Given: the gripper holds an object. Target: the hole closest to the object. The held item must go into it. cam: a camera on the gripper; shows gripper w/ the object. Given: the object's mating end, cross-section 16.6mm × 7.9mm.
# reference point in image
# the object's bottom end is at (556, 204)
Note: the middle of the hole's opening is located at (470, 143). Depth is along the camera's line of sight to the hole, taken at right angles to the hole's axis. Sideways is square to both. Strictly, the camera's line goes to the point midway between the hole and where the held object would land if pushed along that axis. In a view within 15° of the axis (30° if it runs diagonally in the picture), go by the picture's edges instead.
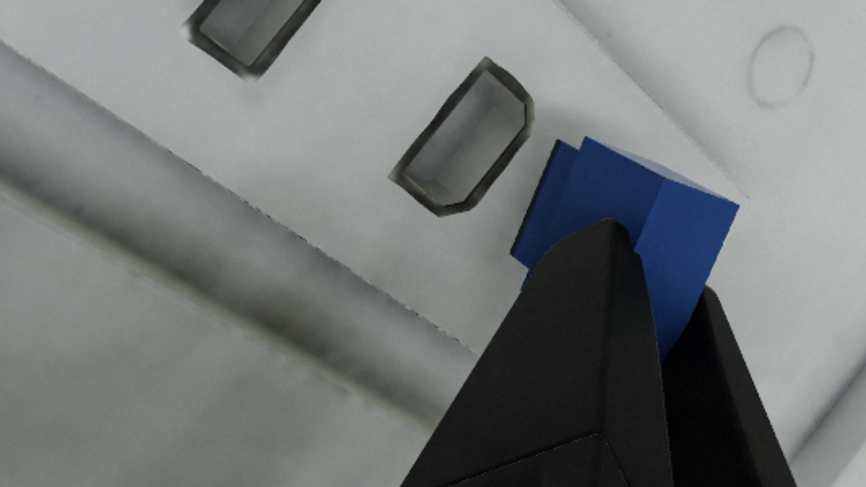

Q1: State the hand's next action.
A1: Roll the object 18.2° clockwise, as seen from its back end. Shift the object 2.4 mm toward the camera. Then guide it straight in.
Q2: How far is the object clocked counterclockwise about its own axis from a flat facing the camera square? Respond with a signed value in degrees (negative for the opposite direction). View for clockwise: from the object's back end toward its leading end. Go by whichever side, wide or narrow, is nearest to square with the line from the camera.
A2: 12.4
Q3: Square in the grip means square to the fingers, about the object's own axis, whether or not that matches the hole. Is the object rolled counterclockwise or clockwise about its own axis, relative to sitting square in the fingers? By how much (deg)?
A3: 14.4° counterclockwise
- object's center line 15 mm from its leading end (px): (616, 242)
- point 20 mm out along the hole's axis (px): (533, 187)
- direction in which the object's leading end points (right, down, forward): [-0.51, -0.33, 0.79]
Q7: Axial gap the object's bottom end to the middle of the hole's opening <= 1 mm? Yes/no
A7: no
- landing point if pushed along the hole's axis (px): (481, 151)
